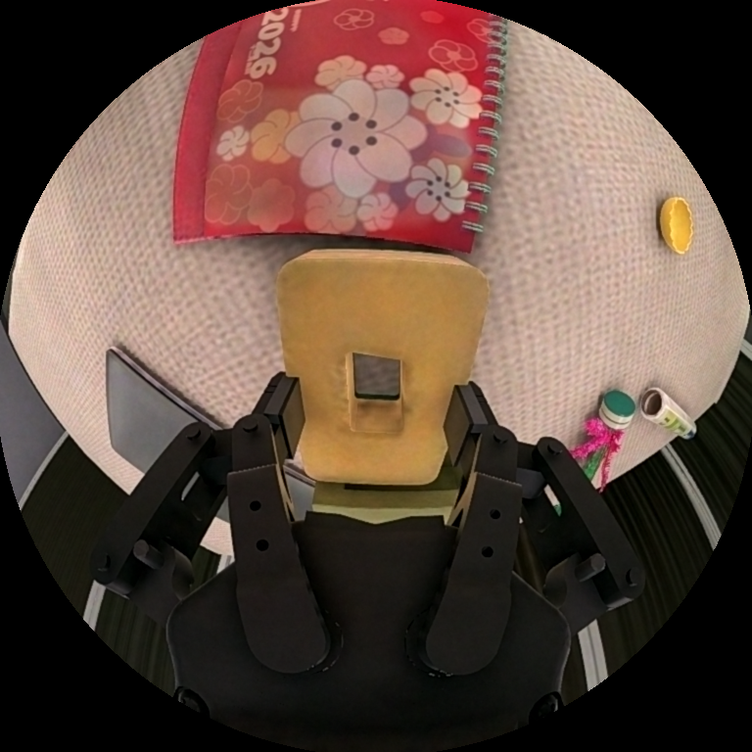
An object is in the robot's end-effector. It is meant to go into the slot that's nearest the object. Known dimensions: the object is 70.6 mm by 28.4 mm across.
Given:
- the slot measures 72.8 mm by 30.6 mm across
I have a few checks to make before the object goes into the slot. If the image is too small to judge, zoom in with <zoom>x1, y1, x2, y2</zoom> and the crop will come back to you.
<zoom>200, 200, 570, 570</zoom>
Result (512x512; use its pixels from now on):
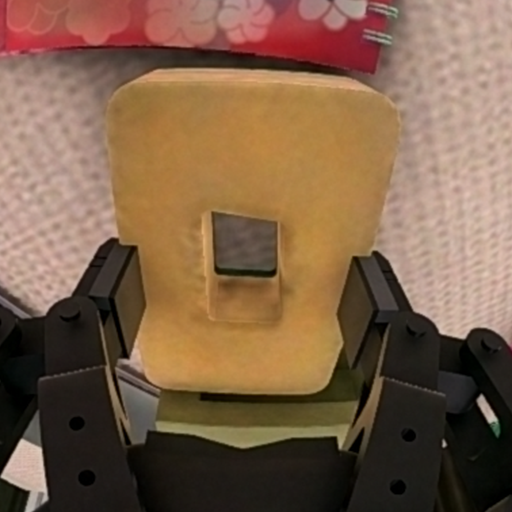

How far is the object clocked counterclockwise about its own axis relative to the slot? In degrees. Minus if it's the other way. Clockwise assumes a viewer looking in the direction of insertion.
-1

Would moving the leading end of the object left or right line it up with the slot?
right

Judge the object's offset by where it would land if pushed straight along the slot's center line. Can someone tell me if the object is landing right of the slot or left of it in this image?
It's landing left of it.

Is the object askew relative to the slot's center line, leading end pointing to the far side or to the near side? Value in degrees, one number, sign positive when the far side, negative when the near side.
0

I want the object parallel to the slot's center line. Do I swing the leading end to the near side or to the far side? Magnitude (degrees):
0°
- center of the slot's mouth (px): (286, 372)
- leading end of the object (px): (237, 366)
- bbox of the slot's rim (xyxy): [197, 341, 375, 400]
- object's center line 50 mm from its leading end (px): (242, 272)
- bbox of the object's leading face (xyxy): [156, 337, 315, 395]
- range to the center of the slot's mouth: 15.6 cm
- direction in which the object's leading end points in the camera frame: [-0.05, 0.83, 0.55]
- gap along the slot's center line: 1.0 mm
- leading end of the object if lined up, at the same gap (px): (287, 371)
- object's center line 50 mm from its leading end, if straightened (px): (246, 274)
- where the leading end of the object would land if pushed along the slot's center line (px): (236, 368)
